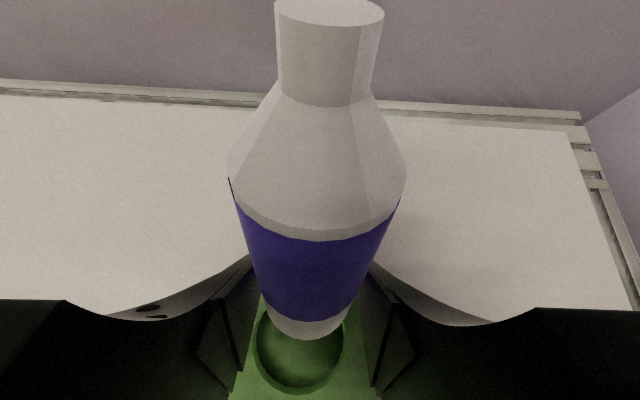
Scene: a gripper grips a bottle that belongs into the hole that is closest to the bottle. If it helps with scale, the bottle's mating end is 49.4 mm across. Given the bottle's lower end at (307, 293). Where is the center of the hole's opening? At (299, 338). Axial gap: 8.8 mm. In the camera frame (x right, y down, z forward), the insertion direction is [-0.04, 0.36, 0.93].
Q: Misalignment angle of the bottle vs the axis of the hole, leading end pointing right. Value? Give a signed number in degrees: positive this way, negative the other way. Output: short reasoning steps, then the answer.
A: Leading end at (307, 293)
50 mm back along its center line: (311, 251)
If it were straight, that would be at (308, 289)
The difference has a component of 2.5 px right
At about 2.36 px/mm, that's 2.5 / 2.36 = 1.1 mm
Its tail end leans asin(1.1 / 50) = 1° that way, so its leading end points left
=> -1

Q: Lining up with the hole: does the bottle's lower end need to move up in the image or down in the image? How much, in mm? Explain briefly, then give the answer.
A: Leading end at (307, 293), hole at (299, 338)
Gap along the axis ≈ 8.8 mm
Pushed straight in, it lands at (307, 293)
Its miss has a component of 45.2 px up in the image
Scale that way ≈ 1.82 px/mm
Offset = 45.2 / 1.82 = 24.8 mm
=> 24.8 mm down

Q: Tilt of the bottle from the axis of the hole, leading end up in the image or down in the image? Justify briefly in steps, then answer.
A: Leading end at (307, 293)
50 mm back along its center line: (311, 251)
If it were straight, that would be at (308, 289)
The difference has a component of 38.8 px up in the image
At about 2.42 px/mm, that's 38.8 / 2.42 = 16.0 mm
Its tail end leans asin(16.0 / 50) = 19° that way, so its leading end points down in the image
=> down

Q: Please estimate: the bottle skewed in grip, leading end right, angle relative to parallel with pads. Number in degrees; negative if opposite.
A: -1
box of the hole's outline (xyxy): [252, 289, 346, 395]
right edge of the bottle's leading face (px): (350, 293)
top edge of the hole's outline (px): (300, 289)
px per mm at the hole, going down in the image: 1.9
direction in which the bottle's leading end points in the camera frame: [-0.06, 0.64, 0.77]
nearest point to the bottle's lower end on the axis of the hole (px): (299, 341)
